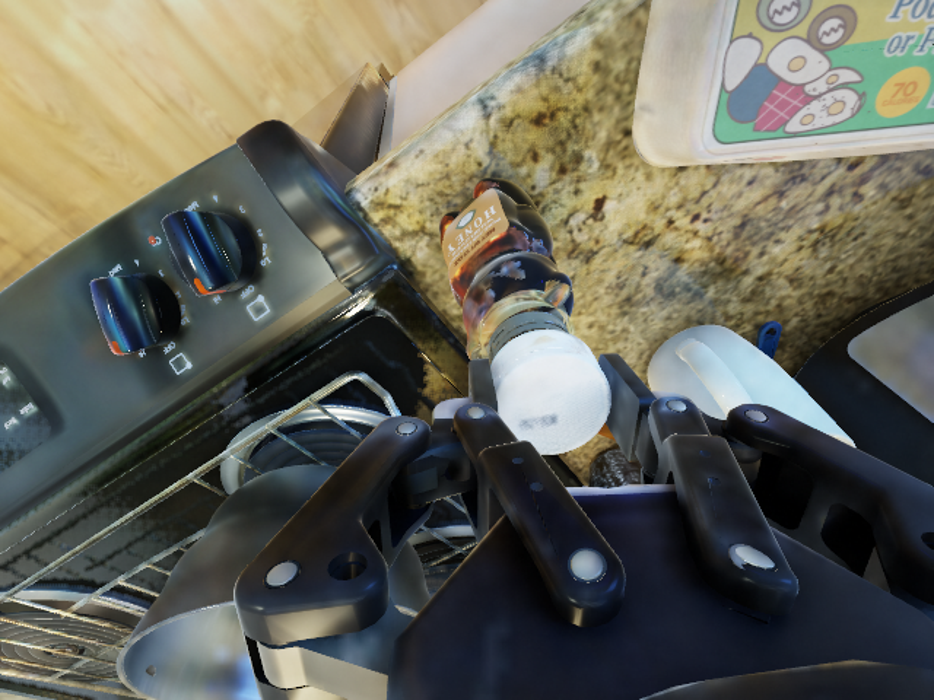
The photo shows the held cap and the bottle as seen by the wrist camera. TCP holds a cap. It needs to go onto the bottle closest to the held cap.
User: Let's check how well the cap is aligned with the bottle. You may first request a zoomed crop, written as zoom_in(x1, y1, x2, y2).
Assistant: zoom_in(460, 260, 630, 430)
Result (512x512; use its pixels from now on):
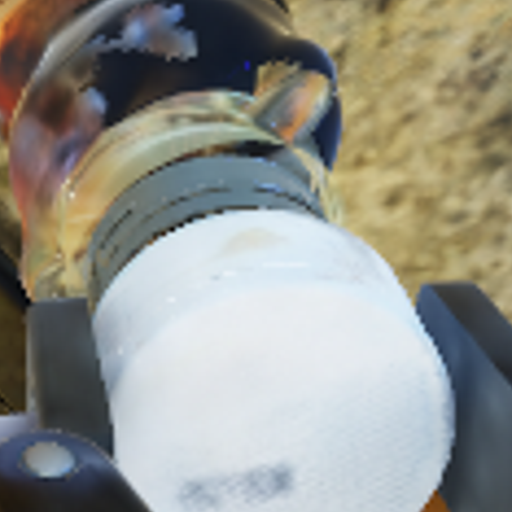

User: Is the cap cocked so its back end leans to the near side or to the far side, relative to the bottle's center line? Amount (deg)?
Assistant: Near side, 14°

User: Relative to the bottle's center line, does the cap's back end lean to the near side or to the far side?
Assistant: Near side

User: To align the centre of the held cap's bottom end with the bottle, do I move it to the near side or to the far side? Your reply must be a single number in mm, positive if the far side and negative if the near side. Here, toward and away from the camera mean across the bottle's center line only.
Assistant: 2.9

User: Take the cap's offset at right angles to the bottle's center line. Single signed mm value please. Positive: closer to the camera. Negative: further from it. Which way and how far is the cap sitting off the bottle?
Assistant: 2.9
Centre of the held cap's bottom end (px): (247,362)
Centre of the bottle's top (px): (223,307)
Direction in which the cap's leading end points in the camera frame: [-0.03, -0.42, 0.91]
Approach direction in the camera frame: [-0.11, -0.61, 0.79]
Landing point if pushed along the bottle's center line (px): (222,290)
